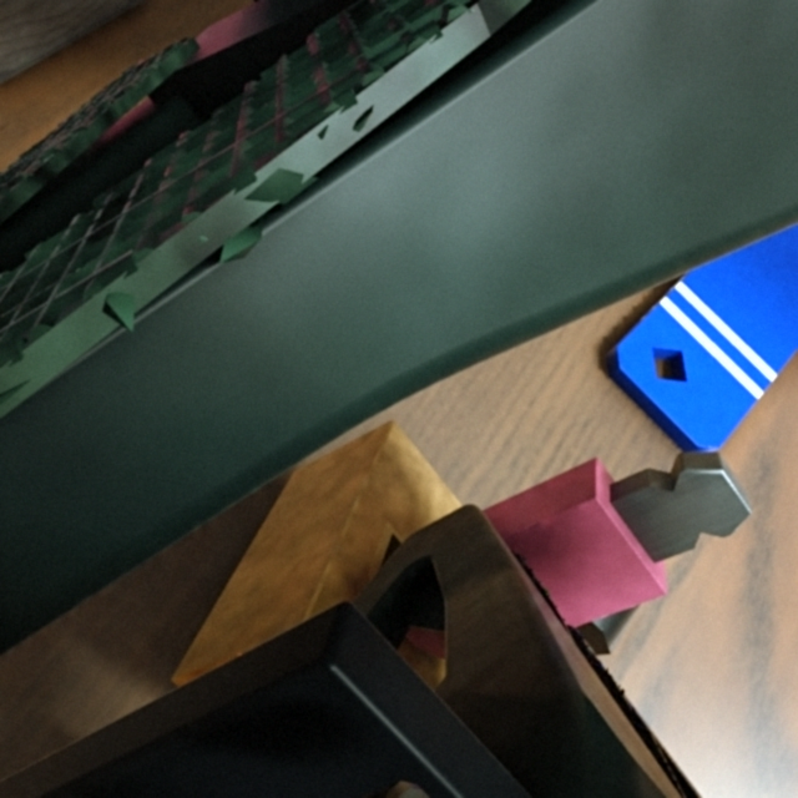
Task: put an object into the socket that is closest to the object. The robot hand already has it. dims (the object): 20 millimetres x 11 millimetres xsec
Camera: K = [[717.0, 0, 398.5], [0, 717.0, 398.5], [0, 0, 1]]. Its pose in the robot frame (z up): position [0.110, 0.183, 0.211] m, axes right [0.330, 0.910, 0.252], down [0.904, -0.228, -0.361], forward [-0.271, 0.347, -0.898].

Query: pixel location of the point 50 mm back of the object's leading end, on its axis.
(675, 506)
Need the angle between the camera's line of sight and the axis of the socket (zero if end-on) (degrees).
57.0 degrees
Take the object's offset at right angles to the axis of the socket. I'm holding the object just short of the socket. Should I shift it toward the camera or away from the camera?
I should shift it away from the camera.
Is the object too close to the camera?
Yes.
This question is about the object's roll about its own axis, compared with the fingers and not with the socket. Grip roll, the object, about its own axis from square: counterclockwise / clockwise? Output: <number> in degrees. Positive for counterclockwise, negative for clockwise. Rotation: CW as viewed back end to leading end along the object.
-1.4
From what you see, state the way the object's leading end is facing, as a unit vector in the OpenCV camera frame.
[-0.76, 0.45, 0.46]
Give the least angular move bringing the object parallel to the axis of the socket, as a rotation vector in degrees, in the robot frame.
[0, 1, -1]
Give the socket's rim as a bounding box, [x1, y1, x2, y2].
[376, 532, 455, 656]
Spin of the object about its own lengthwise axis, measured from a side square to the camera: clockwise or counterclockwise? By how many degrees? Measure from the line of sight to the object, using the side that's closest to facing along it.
counterclockwise, 34.0 degrees
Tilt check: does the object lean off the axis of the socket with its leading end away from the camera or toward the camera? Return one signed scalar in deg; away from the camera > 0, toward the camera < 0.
0.1
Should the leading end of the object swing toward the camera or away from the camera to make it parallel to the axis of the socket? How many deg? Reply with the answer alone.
toward, 0.1 degrees
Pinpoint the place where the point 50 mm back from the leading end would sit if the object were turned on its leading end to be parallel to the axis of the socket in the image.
(680, 516)
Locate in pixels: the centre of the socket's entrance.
(418, 593)
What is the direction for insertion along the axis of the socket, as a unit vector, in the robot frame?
[0.00, -0.64, -0.77]
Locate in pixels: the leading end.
(412, 613)
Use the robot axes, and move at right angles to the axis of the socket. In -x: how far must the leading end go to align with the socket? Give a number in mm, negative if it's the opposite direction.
3.0
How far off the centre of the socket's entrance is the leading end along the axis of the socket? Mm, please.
1.1 mm
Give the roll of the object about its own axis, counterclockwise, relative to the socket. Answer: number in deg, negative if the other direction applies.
-2.6
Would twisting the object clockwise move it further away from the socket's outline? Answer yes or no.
Yes
